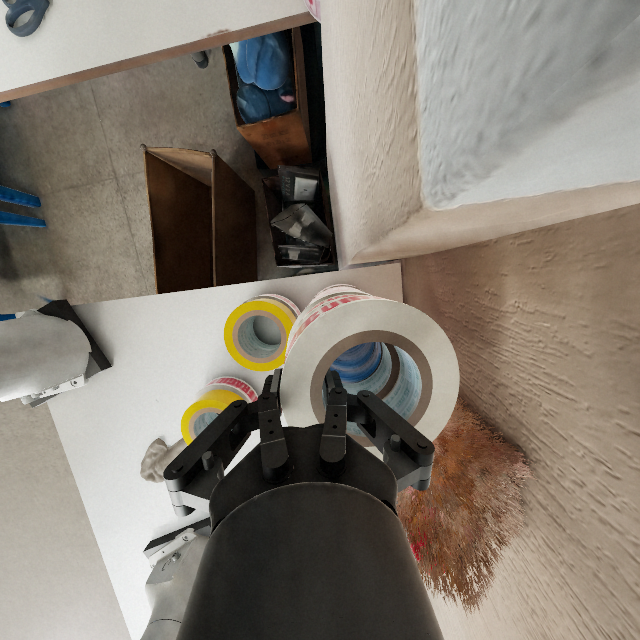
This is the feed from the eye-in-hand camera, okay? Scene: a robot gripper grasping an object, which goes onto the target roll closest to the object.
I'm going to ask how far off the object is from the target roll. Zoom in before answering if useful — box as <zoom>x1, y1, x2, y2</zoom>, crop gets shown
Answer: <zoom>260, 260, 530, 530</zoom>
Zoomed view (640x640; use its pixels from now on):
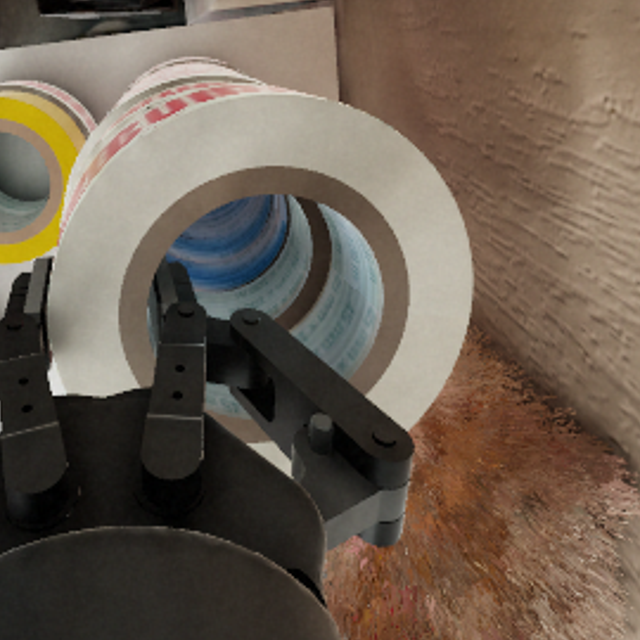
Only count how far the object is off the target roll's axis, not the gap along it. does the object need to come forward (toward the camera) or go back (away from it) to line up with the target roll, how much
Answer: back, 2.5 mm
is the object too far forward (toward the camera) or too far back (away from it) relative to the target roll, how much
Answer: too far forward, 2.5 mm
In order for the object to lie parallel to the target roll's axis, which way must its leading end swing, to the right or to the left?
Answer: Right
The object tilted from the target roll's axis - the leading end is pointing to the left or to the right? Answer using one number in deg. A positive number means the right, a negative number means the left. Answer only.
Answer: -7
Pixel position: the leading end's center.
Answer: x=236, y=262
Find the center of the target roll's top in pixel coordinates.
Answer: x=219, y=251
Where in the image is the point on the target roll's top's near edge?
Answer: x=178, y=94
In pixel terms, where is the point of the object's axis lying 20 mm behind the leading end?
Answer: x=249, y=284
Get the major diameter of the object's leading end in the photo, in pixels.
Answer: 356
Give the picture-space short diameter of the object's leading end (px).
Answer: 330
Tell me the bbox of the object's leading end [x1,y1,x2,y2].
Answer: [56, 83, 407, 421]
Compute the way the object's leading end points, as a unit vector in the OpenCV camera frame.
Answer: [-0.08, -0.18, 0.98]
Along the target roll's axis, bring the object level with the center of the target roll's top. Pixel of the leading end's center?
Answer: x=230, y=243
